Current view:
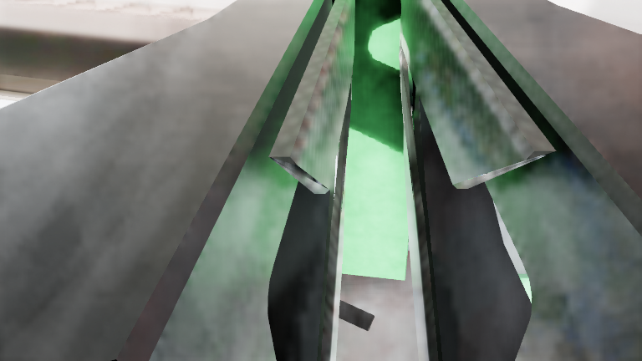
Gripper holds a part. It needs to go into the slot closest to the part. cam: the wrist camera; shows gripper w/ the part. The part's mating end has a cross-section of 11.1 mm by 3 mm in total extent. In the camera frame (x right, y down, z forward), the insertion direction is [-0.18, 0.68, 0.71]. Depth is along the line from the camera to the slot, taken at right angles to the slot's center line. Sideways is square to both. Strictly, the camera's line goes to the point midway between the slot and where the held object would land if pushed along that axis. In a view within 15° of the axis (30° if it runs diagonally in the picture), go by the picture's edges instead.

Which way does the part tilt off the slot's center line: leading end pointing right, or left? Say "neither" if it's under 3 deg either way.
Right

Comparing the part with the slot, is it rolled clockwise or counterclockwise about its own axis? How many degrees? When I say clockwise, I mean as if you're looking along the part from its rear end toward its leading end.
Counterclockwise, 13 deg

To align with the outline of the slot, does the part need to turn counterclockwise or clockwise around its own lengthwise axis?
Clockwise

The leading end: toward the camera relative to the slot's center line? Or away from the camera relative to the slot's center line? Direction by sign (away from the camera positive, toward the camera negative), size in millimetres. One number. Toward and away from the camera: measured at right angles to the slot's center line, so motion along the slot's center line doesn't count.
3.3

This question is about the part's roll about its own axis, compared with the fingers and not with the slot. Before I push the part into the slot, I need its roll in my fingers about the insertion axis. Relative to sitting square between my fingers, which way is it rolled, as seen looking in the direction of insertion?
Clockwise
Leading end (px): [373, 270]
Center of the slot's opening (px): [341, 309]
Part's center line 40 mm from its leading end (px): [379, 75]
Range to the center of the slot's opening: 11.8 cm
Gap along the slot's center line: 9.6 mm
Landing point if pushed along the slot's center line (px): [360, 301]
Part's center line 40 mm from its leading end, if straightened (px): [449, 89]
